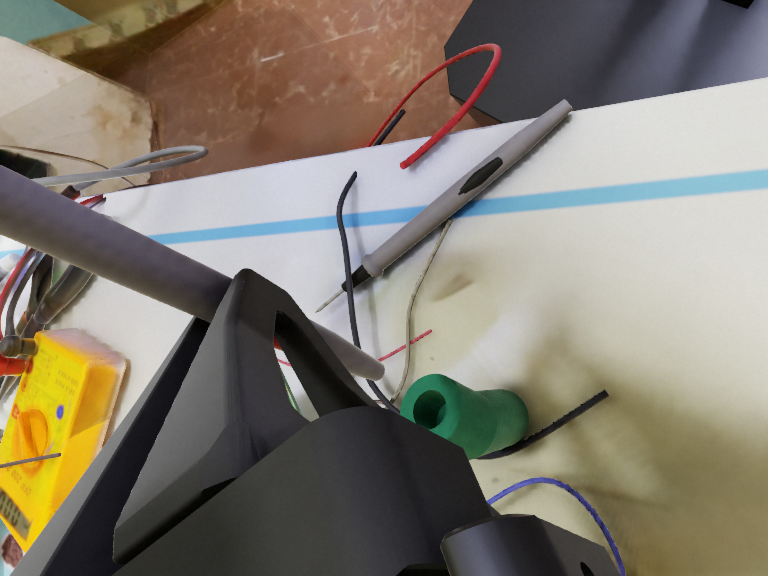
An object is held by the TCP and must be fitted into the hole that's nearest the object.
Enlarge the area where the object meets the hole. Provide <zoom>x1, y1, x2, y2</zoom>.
<zoom>260, 250, 490, 480</zoom>
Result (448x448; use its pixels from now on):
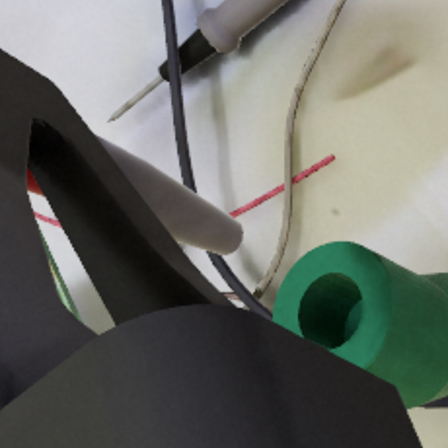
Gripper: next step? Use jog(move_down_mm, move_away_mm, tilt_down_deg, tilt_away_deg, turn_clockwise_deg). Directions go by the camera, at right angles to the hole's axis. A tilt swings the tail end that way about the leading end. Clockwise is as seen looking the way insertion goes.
jog(4.3, 2.4, 0, 4, 0)
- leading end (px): [228, 237]
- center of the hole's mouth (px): [329, 310]
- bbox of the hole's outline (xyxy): [298, 272, 362, 349]
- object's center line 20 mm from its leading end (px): [149, 201]
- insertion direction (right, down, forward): [0.61, 0.39, 0.69]
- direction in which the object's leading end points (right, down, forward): [0.56, 0.37, 0.74]
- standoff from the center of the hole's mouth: 35.1 mm
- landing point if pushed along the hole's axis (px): [349, 292]
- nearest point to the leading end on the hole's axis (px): [207, 258]
